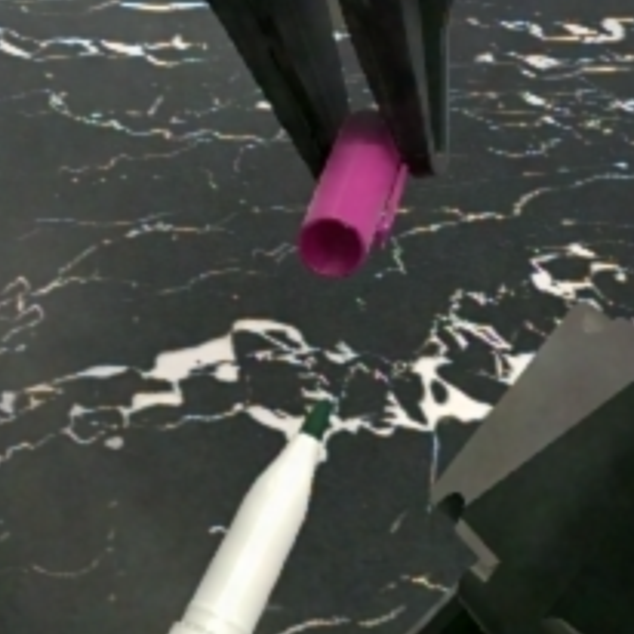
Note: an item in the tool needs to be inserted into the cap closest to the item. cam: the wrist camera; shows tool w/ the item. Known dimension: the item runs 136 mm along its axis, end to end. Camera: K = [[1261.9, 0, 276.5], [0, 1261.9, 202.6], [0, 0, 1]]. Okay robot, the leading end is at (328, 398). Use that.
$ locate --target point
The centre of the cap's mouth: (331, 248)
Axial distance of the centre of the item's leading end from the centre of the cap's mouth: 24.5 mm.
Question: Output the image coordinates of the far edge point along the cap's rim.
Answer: (323, 272)
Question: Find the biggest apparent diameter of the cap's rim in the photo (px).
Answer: 61
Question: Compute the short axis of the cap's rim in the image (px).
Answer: 52
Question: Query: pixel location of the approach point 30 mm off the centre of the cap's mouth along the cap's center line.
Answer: (289, 360)
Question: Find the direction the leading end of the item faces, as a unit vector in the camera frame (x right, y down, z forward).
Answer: [0.43, -0.75, 0.50]
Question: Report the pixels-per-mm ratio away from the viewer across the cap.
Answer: 5.6
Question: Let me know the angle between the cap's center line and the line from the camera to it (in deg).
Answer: 31.5
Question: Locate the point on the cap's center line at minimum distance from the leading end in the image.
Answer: (297, 337)
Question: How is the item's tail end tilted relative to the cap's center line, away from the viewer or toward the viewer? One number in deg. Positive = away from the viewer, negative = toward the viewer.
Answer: 28.5
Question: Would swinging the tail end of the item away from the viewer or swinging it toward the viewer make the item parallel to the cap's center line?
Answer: toward
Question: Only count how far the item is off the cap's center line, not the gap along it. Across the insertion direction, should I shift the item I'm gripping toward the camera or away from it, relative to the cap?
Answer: I should shift it toward the camera.
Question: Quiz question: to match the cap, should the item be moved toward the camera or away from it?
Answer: Toward it
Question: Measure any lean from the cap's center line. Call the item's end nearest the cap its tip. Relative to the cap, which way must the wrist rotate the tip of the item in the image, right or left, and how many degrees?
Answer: Left, 7.2 degrees
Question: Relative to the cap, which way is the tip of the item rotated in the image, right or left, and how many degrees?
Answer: Right, 7.2 degrees
